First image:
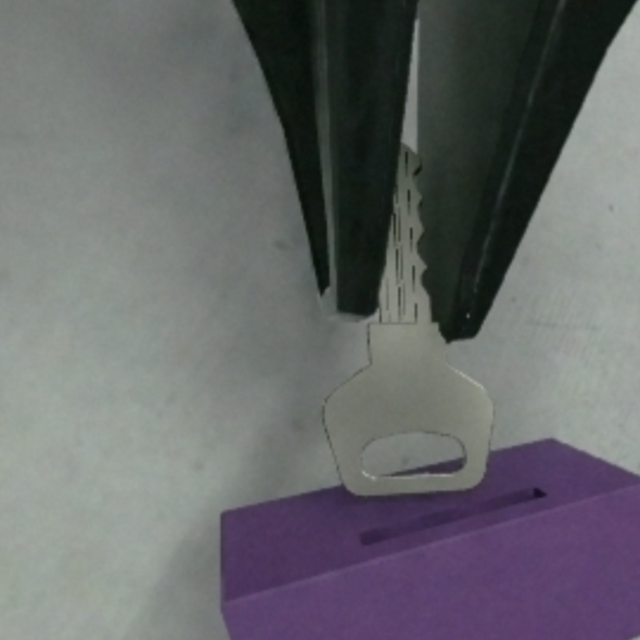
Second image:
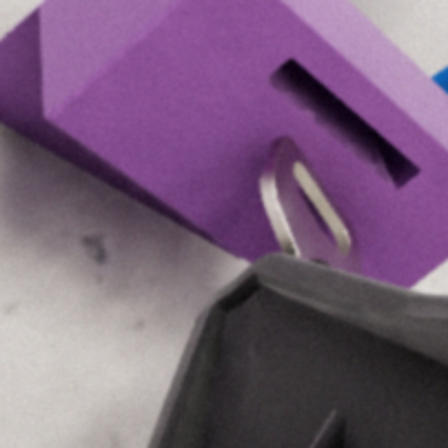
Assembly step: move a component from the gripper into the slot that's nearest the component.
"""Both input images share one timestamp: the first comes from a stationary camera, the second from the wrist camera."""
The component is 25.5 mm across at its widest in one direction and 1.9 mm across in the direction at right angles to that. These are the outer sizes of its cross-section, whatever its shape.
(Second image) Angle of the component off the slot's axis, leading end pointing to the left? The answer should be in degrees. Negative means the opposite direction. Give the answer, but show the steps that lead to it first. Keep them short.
Leading end at (317, 184)
10 mm back along its center line: (315, 234)
If it were straight, that would be at (333, 232)
The difference has a component of 17.6 px to the left
At about 7.77 px/mm, that's 17.6 / 7.77 = 2.3 mm
Its rear end leans asin(2.3 / 10) = 13° that way, so its leading end points to the right
=> -13
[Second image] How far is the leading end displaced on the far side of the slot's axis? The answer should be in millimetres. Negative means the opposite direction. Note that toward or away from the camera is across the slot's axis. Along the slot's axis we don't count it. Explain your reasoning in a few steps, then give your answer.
The second image: leading end at (317, 184), slot at (346, 127)
The first image: leading end at (416, 493), slot at (457, 513)
Let g be the gap along the axis, d the offset away from the second image's camera, and s the offset to the right in the second image
s ≈ -6.4 mm
In the second image it looks 5.7 mm out along the axis: 0.62 g + 0.78 d + 0.03 s = 5.7
In the first image it looks 4.0 mm out along the axis: 0.92 g + 0.04 d - 0.39 s = 4.0
Solving: g = 1.4 mm, d = 6.5 mm
=> 6.5
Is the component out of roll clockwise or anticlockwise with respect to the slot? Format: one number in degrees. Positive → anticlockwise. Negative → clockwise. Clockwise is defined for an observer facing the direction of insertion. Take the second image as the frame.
-12
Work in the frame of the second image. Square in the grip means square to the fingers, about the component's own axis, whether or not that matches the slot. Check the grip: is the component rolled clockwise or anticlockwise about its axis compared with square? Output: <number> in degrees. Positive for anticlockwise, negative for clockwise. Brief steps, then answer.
Across its leading end, its midline runs from (311, 186) to (323, 182)
Square in the fingers, that would run from (312, 188) to (322, 180)
So it's rolled about 15° clockwise
=> -15
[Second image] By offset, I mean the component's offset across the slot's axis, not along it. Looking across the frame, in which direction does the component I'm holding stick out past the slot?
To the left.
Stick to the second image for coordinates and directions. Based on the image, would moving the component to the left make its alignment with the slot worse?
Yes
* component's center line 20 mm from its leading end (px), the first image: (408, 361)
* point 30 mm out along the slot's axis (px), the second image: (408, 280)
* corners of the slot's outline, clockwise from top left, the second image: (264, 79), (291, 56), (422, 170), (397, 190)
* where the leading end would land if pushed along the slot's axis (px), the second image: (315, 178)
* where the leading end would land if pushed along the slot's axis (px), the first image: (417, 500)
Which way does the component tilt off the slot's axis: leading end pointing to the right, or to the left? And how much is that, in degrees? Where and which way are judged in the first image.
5° left
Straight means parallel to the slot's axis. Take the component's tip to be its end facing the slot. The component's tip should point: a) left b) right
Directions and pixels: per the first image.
b
